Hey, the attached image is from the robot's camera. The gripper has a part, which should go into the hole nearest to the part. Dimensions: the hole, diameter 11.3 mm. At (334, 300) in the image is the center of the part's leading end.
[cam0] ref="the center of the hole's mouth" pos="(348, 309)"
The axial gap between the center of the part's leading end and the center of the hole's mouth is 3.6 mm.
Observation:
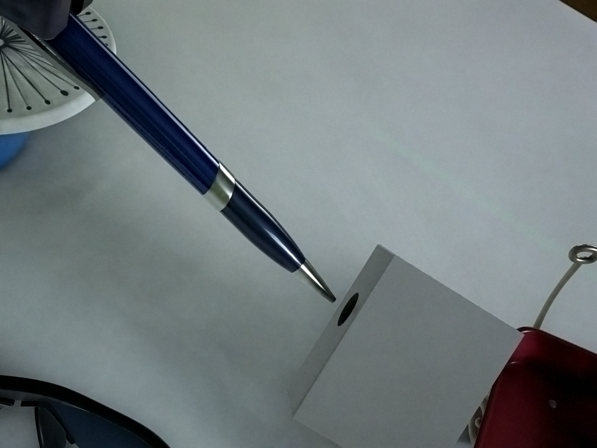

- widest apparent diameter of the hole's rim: 39 px
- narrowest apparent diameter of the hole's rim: 9 px
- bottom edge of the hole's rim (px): (338, 326)
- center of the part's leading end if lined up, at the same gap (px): (337, 303)
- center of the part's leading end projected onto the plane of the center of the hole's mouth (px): (344, 306)
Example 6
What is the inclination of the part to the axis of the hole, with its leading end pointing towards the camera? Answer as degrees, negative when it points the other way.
-11
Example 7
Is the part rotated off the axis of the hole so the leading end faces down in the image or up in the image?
down
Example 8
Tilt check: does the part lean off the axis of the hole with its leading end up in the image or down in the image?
down
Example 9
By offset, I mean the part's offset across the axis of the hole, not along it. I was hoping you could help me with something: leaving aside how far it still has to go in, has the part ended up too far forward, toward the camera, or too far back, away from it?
back
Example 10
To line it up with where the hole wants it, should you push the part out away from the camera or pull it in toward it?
Pull in
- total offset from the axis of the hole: 6.2 mm
